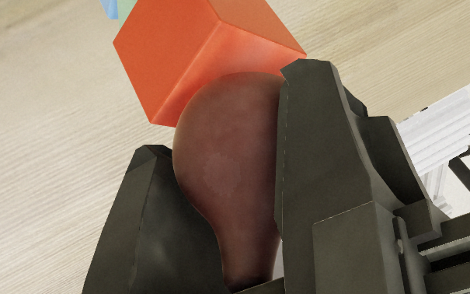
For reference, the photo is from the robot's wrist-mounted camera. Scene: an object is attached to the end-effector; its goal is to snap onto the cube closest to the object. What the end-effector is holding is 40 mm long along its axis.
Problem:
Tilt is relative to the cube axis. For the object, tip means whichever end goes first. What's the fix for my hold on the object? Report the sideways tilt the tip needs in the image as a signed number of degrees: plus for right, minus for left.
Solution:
-25°
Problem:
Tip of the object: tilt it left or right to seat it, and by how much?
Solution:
Left by 25°
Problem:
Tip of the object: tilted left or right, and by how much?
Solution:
Right by 25°
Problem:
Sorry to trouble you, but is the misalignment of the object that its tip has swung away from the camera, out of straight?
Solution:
Yes
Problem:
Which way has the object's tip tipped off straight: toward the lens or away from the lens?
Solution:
Away from the lens, by 11°.
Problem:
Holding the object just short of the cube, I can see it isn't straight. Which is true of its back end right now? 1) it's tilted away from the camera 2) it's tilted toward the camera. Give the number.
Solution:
2
